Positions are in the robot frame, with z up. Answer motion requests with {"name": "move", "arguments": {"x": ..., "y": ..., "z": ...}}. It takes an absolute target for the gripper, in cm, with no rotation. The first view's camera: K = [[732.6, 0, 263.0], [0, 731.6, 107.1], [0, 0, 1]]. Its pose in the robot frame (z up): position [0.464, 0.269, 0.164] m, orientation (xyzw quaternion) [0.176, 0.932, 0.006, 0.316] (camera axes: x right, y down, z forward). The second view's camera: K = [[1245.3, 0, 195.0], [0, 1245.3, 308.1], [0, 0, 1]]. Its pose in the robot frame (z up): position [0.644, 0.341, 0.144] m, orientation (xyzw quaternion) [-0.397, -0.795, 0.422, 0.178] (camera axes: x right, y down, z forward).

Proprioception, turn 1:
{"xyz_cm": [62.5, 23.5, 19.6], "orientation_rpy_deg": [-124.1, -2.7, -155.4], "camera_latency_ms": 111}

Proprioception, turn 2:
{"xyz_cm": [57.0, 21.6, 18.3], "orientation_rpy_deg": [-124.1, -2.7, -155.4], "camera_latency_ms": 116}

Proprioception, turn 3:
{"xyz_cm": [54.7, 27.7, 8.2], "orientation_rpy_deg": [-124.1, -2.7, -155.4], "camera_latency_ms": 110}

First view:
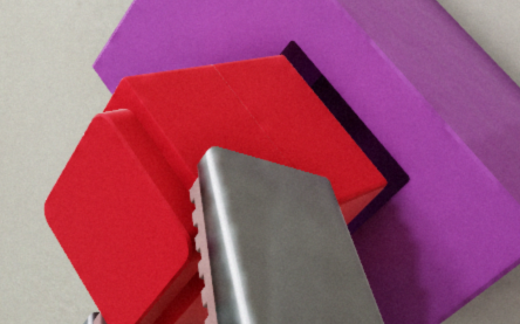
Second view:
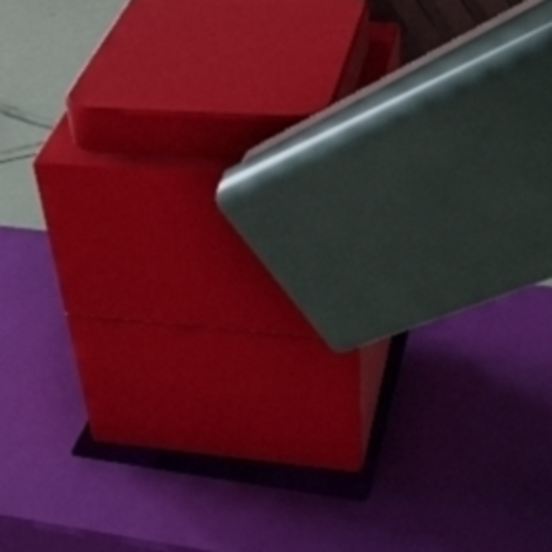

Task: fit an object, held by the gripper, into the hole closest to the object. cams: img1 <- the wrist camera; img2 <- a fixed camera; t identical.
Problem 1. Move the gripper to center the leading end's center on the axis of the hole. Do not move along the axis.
{"name": "move", "arguments": {"x": 54.7, "y": 27.7, "z": 8.2}}
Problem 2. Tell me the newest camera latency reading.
110 ms
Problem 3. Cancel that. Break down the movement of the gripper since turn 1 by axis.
[-7.8, 4.2, -11.4]
